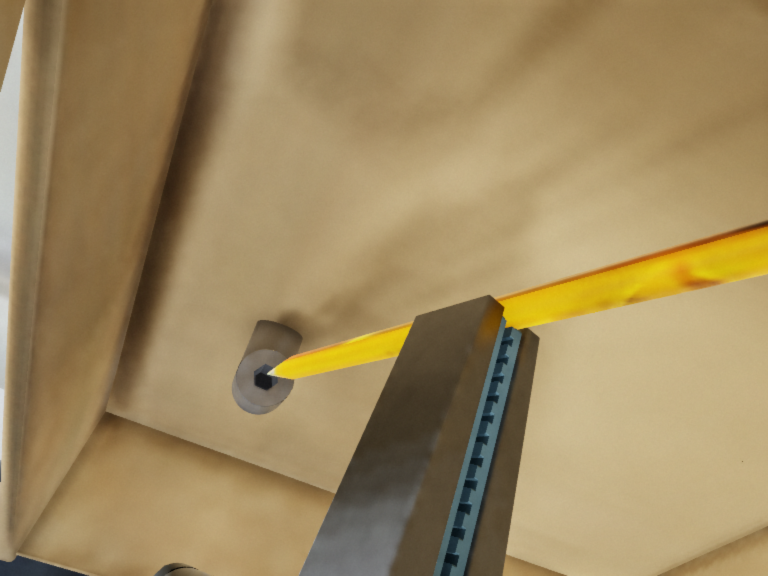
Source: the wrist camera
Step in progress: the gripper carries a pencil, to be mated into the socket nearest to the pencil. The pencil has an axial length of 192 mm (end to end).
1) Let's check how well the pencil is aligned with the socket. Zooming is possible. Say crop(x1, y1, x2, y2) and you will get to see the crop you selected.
crop(220, 330, 320, 430)
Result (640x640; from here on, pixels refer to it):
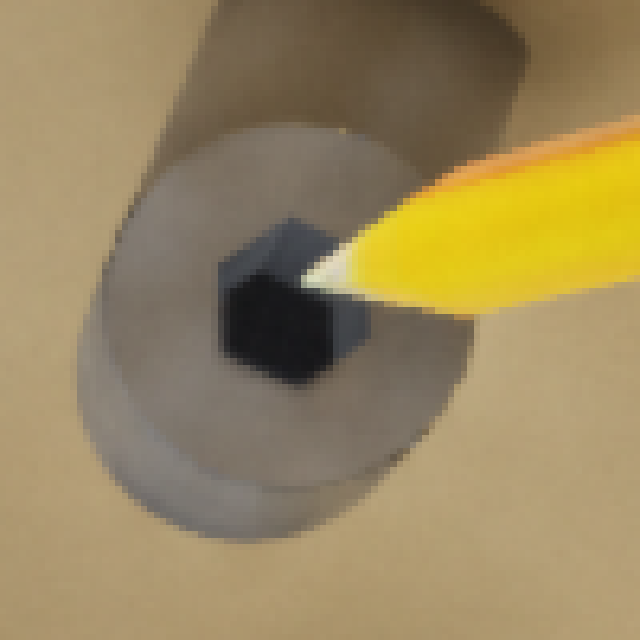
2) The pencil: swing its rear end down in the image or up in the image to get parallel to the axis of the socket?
up
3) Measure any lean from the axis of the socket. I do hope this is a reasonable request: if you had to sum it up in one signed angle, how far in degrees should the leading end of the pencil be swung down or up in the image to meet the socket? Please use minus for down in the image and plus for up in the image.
-4°
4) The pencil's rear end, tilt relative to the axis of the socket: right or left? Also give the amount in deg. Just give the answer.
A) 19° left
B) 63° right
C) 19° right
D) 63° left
C
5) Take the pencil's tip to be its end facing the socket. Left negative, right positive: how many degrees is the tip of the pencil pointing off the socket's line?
-19°
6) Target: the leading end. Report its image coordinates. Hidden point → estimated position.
[305, 280]
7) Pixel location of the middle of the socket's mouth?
[293, 302]
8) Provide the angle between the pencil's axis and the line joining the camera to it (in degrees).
27°
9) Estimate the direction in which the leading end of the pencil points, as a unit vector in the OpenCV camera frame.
[-0.60, 0.23, 0.76]
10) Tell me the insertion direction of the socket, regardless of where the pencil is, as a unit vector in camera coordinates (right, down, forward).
[-0.32, 0.35, 0.88]
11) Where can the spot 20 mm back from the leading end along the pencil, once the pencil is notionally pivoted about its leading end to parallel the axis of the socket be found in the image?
[356, 199]
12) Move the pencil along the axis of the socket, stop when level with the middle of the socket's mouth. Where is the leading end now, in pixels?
[291, 302]
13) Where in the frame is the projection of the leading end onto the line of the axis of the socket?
[307, 280]
